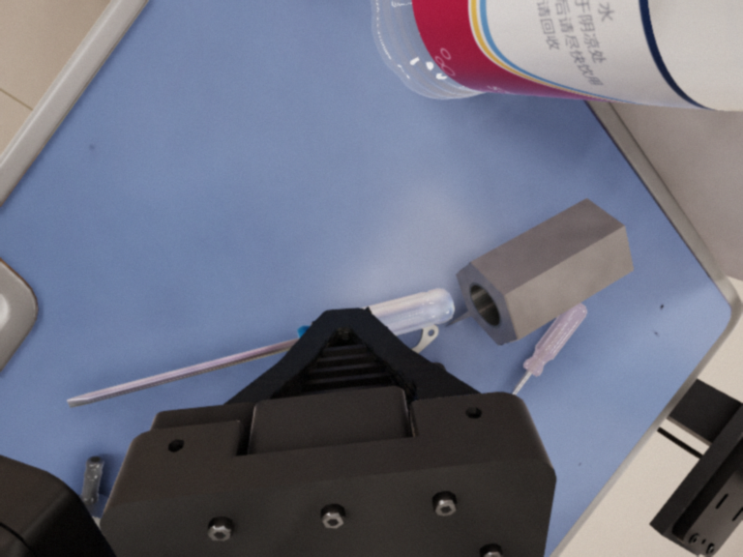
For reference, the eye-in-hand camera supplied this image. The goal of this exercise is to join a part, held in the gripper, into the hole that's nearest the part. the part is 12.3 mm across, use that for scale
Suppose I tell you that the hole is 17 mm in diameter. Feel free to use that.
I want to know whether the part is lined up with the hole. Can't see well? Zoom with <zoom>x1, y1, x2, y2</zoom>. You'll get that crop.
<zoom>330, 180, 530, 380</zoom>
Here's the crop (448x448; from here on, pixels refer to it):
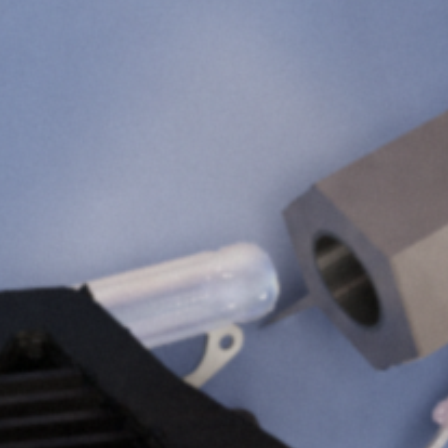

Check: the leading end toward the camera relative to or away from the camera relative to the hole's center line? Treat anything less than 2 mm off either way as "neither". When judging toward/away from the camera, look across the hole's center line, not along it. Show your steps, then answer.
Leading end at x=271, y=274, hole at x=346, y=281
Gap along the axis ≈ 12.8 mm
Pushed straight in, it lands at x=335, y=238
Its miss has a component of 12.9 px toward the camera
Scale that way ≈ 2.42 px/mm
Offset = 12.9 / 2.42 = 5.3 mm
Final answer: Toward

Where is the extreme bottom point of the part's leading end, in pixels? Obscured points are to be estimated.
x=280, y=304

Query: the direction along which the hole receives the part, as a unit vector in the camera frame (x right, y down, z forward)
[0.86, -0.45, 0.24]

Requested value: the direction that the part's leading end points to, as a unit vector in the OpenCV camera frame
[0.95, -0.23, 0.22]

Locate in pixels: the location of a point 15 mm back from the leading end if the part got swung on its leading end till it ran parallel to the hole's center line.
x=193, y=318

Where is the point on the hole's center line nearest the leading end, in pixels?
x=283, y=317

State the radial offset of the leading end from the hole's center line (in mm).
8.8
